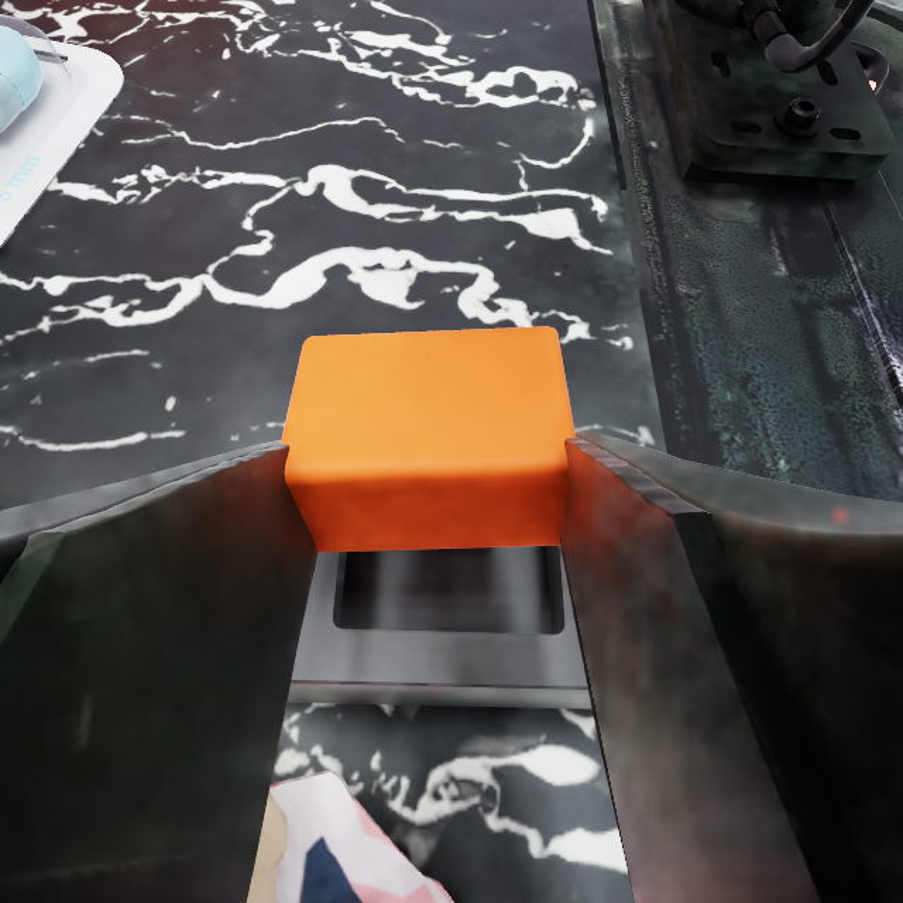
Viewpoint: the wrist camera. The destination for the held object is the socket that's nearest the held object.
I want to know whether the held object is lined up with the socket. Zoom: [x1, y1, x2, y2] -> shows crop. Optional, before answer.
[120, 240, 660, 780]
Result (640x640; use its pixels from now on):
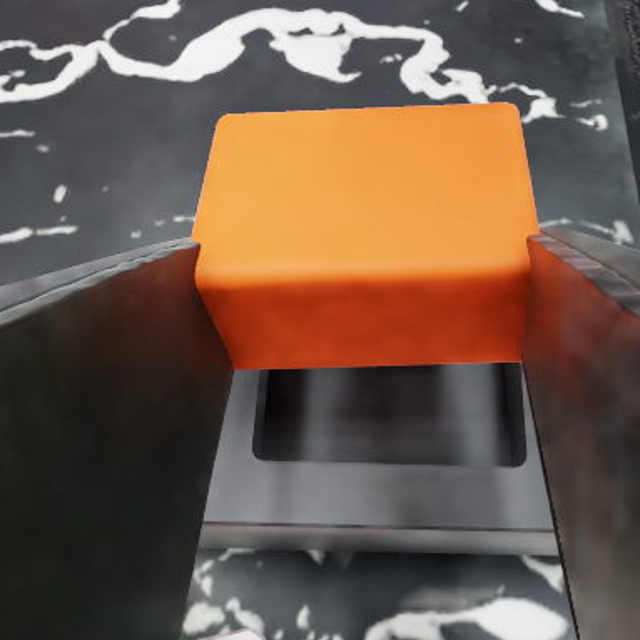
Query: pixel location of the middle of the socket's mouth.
[391, 367]
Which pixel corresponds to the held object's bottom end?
[375, 282]
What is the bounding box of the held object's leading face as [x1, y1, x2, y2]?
[218, 203, 531, 375]
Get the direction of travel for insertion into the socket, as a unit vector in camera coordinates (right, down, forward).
[-0.06, 0.48, 0.87]
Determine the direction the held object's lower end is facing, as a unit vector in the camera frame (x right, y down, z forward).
[0.05, 0.65, 0.76]
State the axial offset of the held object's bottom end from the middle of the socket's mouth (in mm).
20.3 mm
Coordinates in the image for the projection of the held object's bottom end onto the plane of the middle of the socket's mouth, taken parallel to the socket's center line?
[370, 333]
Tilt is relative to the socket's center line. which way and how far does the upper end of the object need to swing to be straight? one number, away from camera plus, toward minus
-11°
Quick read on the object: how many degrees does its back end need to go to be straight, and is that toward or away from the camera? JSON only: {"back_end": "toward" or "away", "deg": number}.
{"back_end": "toward", "deg": 11}
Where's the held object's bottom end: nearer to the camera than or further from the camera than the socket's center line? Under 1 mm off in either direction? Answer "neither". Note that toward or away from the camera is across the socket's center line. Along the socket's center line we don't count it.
Further
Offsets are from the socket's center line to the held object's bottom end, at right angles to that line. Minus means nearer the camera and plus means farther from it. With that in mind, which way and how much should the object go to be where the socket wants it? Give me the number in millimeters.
-5.8 mm
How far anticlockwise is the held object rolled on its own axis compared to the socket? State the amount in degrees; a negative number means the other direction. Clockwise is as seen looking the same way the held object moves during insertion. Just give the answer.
1
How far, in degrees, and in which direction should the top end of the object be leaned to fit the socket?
7° to the right
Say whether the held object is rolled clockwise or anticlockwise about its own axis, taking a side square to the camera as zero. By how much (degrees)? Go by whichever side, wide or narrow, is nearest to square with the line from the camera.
Clockwise, 6 deg
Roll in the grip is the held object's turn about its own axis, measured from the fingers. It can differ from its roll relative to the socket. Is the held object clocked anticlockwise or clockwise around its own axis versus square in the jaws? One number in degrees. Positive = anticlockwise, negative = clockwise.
0
